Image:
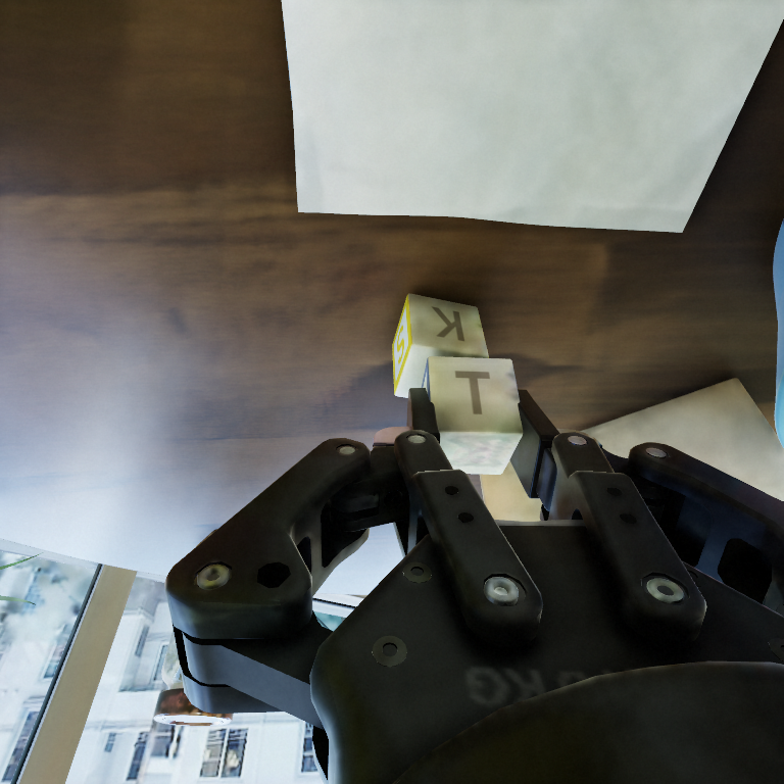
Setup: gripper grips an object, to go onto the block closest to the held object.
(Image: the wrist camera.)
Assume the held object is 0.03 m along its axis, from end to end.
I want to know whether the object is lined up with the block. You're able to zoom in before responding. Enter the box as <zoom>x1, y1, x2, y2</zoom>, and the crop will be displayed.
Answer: <zoom>280, 240, 550, 510</zoom>
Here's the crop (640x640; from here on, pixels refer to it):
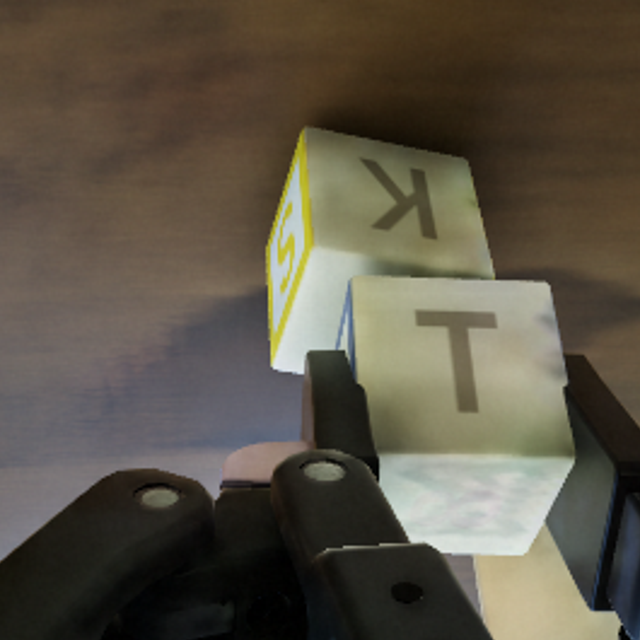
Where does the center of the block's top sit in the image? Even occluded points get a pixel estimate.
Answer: (379, 327)
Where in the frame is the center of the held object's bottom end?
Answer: (431, 336)
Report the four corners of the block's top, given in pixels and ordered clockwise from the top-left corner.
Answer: (312, 245), (500, 276), (436, 398), (268, 374)
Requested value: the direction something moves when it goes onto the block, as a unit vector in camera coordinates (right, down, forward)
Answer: [-0.01, -0.75, 0.67]
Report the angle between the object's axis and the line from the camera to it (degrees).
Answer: 54°
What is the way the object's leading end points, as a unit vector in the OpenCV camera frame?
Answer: [-0.01, -0.81, 0.58]
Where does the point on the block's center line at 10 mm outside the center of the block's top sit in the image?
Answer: (384, 375)
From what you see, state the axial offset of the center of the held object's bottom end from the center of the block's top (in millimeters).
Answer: 2 mm
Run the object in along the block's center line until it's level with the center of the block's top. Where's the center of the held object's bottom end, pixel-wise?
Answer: (429, 328)
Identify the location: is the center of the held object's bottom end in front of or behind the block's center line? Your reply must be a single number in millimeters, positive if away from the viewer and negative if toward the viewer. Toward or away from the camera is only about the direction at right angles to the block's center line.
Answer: 2
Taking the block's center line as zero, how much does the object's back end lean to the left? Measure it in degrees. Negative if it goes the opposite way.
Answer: 1
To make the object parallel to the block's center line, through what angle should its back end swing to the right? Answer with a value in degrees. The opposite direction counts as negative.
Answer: 1
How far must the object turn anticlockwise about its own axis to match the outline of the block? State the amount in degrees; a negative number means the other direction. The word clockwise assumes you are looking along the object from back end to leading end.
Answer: -9
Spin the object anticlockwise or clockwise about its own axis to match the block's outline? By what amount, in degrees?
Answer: Clockwise, 9°
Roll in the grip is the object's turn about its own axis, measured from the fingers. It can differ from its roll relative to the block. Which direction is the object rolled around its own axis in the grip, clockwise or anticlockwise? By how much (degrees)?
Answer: Clockwise, 1°
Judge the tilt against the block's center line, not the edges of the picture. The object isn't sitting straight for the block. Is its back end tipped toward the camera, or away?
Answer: Away
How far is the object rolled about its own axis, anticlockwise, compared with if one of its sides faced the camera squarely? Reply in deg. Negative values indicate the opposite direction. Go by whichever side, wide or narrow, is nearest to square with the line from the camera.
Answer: -15
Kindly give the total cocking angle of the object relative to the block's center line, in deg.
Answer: 6°
